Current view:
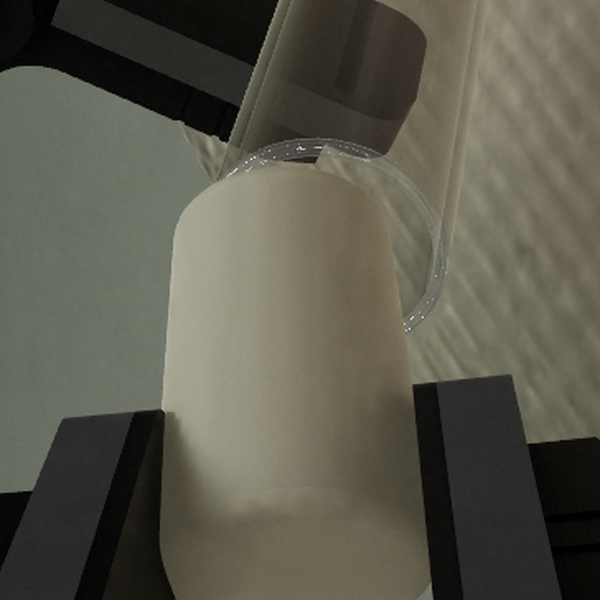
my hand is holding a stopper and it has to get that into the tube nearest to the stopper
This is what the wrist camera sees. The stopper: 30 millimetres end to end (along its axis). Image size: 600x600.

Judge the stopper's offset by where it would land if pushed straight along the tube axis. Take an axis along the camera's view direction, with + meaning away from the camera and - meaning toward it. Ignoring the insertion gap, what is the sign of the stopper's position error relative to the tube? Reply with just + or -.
-
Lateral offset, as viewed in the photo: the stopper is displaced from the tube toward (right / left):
Left
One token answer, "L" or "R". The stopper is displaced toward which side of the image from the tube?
L
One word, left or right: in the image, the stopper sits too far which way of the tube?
left
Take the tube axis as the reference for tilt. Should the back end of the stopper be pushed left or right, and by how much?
Left, 14°
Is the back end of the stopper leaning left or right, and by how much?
Right, 14°
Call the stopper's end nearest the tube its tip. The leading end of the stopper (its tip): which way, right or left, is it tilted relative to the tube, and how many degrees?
Left, 14°
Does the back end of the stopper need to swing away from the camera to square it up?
No
